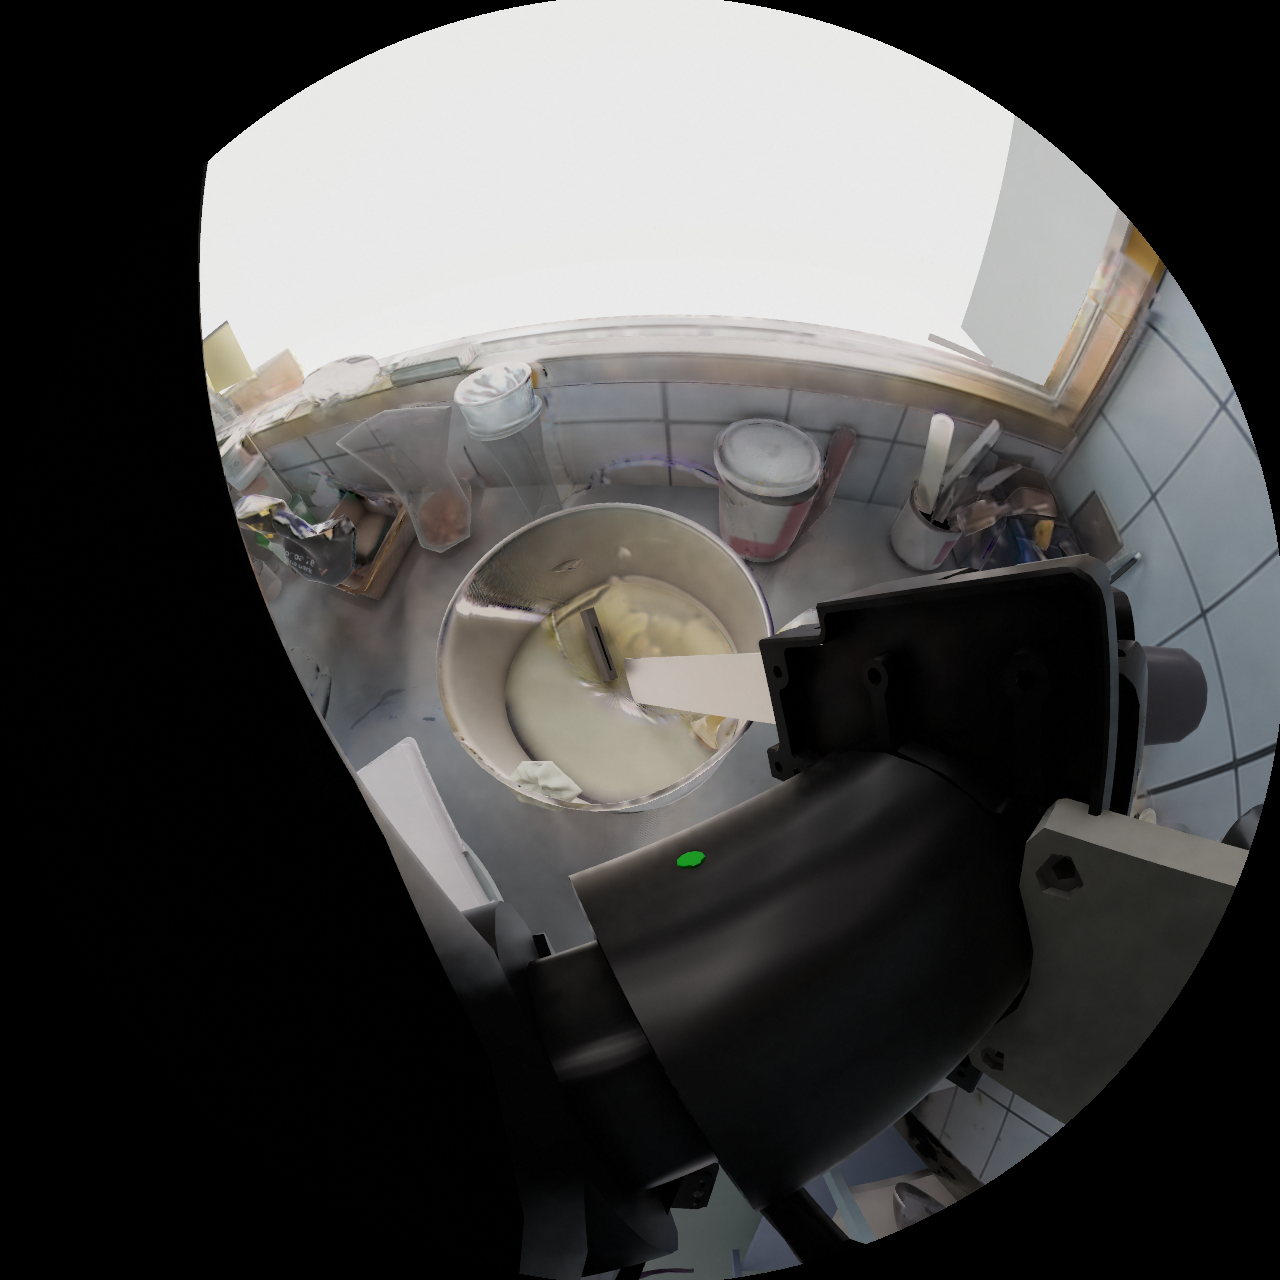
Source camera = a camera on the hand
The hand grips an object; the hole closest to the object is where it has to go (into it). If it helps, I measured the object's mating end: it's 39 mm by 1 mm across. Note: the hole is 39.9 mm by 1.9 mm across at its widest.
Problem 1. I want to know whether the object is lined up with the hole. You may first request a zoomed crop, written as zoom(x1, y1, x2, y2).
zoom(540, 610, 710, 780)
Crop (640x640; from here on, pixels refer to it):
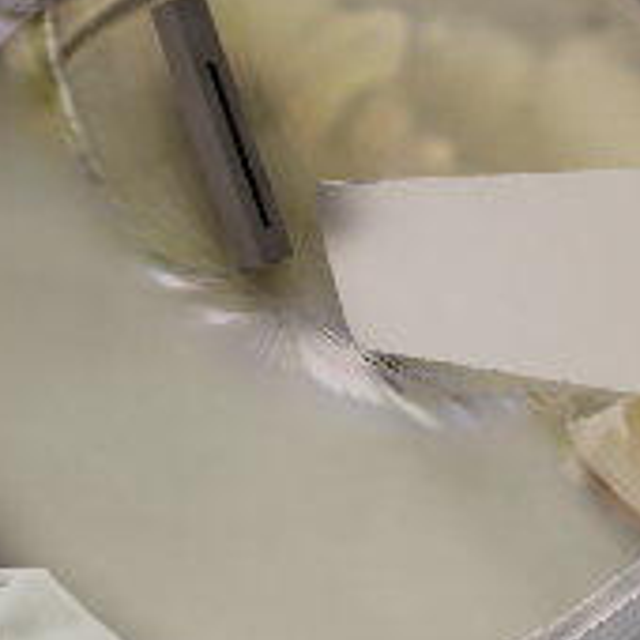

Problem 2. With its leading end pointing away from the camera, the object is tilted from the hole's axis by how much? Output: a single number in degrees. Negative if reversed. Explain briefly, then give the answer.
If it were straight, the object would be seen about 25° from end-on
It's seen about 24° from end-on
Its rear end leans 25 - 24 = 1° towards the camera, so its leading end points away from the camera
Answer: 1

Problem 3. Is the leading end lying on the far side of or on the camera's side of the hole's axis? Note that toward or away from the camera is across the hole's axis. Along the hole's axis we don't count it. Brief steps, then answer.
Leading end at (332, 265), hole at (238, 145)
Gap along the axis ≈ 8.2 mm
Pushed straight in, it lands at (317, 265)
Its miss has a component of 64.5 px away from the camera
Scale that way ≈ 4.01 px/mm
Offset = 64.5 / 4.01 = 16.1 mm
Answer: far side

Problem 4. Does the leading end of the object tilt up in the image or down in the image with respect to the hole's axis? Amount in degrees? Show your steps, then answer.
Leading end at (332, 265)
50 mm back along its center line: (435, 273)
If it were straight, that would be at (436, 261)
The difference has a component of 11.1 px down in the image
At about 4.98 px/mm, that's 11.1 / 4.98 = 2.2 mm
Its rear end leans asin(2.2 / 50) = 3° that way, so its leading end points up in the image
Answer: up, 3°

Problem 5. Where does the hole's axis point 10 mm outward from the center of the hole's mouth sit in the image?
(255, 141)

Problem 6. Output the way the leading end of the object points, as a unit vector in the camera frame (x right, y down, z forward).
[-0.44, 0.05, 0.90]
